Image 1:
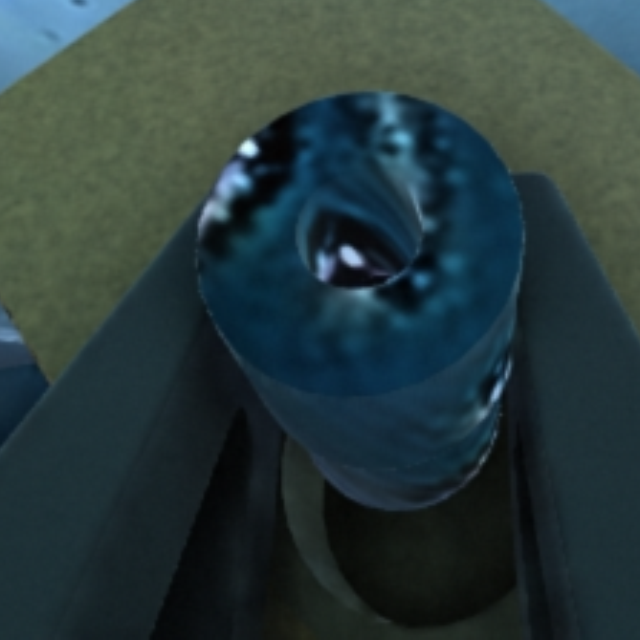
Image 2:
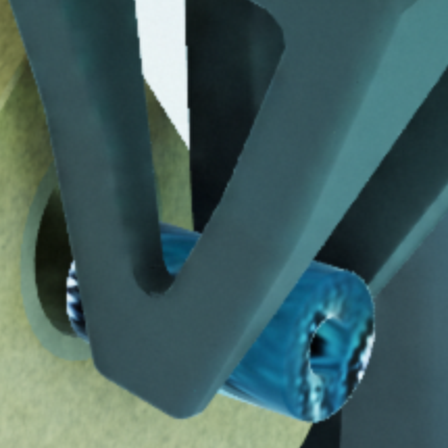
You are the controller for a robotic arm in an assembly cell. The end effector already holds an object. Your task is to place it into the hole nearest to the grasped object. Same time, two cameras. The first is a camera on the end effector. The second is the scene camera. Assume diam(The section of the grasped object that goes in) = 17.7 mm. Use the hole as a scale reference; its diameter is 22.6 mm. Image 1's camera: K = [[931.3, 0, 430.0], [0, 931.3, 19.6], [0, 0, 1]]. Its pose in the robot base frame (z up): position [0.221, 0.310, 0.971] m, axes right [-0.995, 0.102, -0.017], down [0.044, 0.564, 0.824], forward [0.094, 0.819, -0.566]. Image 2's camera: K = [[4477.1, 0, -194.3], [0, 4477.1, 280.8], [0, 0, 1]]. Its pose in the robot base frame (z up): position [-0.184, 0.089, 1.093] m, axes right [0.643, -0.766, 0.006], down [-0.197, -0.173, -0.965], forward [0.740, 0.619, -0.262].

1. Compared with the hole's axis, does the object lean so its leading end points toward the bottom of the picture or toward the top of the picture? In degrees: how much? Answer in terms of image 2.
4 degrees up

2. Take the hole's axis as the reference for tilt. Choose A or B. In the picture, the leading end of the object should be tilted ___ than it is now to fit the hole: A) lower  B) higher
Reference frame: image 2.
A

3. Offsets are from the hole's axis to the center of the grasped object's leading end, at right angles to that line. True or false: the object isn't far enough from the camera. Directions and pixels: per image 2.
False

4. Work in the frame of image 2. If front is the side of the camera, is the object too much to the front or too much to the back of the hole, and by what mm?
Too much to the back, 2.8 mm.

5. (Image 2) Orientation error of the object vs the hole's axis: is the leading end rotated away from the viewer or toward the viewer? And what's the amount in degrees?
2 degrees away

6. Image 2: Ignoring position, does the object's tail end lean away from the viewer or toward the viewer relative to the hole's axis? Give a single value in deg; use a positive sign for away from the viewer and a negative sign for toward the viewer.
-2
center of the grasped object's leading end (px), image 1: (400, 401)
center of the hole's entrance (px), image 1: (420, 460)
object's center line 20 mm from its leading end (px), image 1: (379, 311)
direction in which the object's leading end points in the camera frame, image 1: [0.05, 0.62, 0.79]
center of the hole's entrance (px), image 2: (92, 243)
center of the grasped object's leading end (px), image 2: (109, 277)
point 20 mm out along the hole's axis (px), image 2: (231, 272)
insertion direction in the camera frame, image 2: [-0.77, -0.17, 0.62]
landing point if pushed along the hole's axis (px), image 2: (99, 275)
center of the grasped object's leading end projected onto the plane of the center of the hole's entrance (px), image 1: (403, 405)
